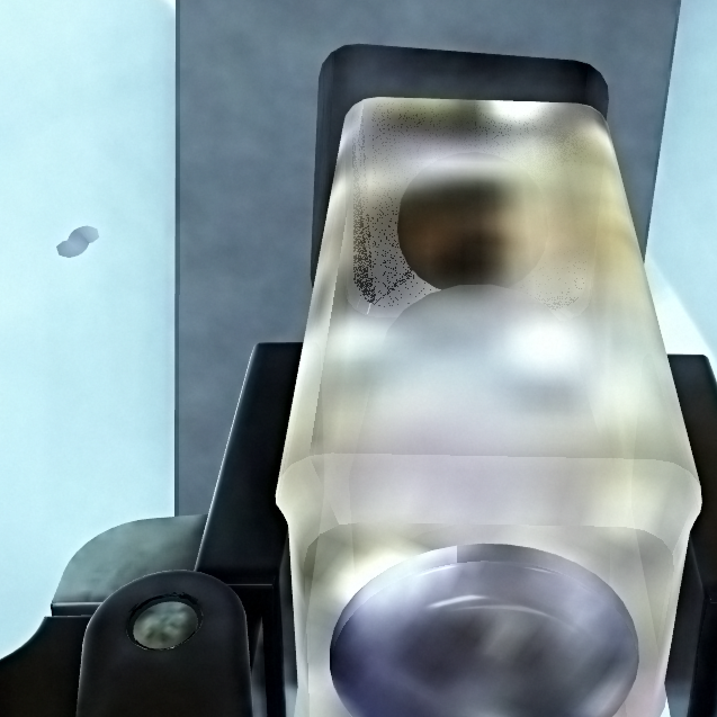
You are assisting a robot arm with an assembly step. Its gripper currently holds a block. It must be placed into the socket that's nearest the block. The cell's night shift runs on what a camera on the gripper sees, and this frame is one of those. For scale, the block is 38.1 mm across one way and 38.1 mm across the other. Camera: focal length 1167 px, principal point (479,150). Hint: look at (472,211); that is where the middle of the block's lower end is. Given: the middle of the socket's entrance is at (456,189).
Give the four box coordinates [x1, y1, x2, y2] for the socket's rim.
[308, 40, 613, 325]
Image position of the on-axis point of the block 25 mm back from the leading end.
(475,311)
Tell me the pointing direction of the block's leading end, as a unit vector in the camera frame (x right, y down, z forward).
[-0.02, -0.47, 0.88]
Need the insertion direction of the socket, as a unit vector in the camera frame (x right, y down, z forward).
[-0.02, -0.32, 0.95]
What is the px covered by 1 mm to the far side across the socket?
6.1
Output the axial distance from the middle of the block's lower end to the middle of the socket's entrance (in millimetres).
4.8
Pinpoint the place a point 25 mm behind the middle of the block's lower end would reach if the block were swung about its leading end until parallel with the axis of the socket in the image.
(475,283)
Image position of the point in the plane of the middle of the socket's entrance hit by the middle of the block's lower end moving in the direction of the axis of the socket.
(471,200)
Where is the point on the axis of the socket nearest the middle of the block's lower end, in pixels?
(456,200)
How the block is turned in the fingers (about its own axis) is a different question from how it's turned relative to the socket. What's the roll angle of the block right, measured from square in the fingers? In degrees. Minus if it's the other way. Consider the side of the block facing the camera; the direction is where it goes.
0.6
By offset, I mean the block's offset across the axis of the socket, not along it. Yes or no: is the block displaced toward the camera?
No
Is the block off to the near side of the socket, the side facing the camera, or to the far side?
far
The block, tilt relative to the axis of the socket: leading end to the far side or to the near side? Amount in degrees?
9.7 degrees to the near side
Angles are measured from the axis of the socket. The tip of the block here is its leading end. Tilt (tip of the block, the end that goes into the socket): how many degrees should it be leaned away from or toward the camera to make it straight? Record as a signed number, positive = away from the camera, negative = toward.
9.7°
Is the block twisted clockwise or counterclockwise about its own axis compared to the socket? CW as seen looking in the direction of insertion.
counterclockwise
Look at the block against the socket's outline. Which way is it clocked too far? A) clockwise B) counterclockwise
B
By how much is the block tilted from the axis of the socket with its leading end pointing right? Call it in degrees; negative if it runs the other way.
0.4
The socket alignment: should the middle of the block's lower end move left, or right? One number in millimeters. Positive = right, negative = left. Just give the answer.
-2.4
